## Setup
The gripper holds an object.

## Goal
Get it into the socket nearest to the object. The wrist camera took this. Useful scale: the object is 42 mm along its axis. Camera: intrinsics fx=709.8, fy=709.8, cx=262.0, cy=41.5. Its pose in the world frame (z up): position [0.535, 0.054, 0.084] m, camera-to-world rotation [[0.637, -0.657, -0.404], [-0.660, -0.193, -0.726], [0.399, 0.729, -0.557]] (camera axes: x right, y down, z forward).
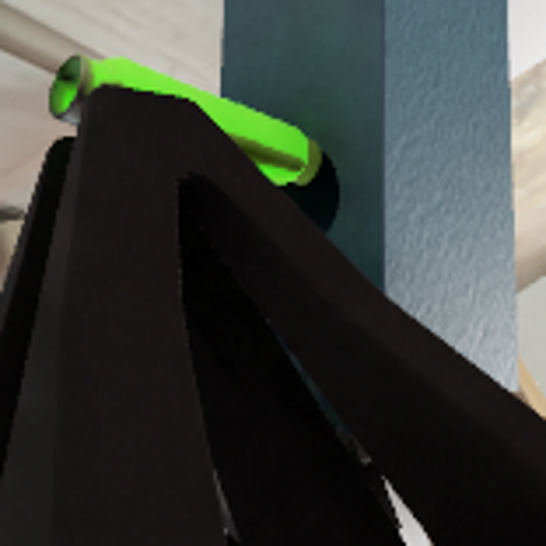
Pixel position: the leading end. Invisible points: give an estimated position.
[305, 161]
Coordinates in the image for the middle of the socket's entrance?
[304, 192]
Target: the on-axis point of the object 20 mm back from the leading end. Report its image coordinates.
[207, 129]
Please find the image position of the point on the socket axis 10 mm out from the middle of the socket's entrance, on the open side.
[258, 193]
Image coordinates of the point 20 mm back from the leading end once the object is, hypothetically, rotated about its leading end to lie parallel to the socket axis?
[207, 160]
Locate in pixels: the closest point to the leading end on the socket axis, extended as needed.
[300, 192]
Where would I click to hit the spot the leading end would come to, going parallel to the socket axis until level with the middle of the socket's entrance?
[309, 161]
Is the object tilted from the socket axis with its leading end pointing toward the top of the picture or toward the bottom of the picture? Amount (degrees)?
12° down
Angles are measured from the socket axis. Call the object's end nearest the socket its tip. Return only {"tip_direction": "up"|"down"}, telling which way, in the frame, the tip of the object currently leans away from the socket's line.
{"tip_direction": "down"}
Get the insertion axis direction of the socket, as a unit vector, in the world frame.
[0.10, -1.00, 0.00]
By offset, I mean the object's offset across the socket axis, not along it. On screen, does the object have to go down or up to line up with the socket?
Down
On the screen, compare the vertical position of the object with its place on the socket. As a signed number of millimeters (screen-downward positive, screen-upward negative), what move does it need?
+5 mm
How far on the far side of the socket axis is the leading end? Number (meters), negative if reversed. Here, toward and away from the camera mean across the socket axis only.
-0.001
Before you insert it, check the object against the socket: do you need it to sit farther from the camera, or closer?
Farther
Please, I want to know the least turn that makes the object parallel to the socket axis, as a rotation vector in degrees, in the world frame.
[11, 1, 5]
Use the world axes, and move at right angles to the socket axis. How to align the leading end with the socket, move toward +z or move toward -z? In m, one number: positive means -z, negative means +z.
-0.003
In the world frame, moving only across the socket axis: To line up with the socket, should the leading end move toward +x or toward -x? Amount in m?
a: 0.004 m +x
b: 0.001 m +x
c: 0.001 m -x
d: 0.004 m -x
d
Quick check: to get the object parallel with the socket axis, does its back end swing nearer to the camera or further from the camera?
nearer
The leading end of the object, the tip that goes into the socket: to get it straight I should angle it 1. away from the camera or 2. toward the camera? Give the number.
1
